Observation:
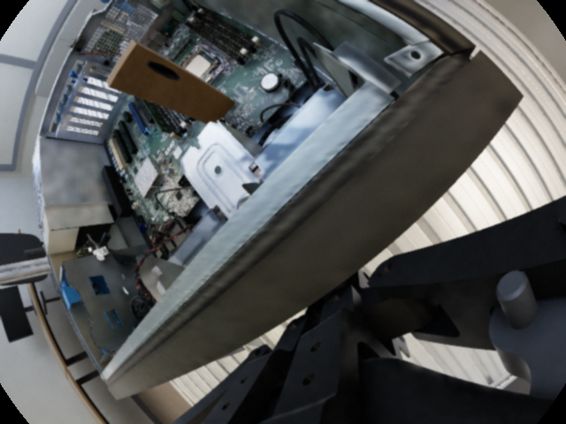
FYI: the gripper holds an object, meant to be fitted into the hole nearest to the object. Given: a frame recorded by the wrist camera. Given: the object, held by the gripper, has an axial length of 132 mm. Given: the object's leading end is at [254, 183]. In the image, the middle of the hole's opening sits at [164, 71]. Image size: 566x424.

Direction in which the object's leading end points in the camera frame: [-0.69, -0.72, 0.06]
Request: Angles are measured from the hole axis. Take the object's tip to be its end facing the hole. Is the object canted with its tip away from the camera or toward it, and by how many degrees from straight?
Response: Tip toward the camera, 7°
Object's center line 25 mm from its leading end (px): [286, 217]
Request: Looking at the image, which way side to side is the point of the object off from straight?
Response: Left
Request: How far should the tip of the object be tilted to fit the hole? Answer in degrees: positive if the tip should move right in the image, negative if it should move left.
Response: +3°
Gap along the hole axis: 131 mm
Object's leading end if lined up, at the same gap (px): [259, 178]
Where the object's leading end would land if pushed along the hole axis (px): [161, 74]
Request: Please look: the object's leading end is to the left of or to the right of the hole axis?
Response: Left
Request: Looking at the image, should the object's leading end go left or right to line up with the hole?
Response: Right
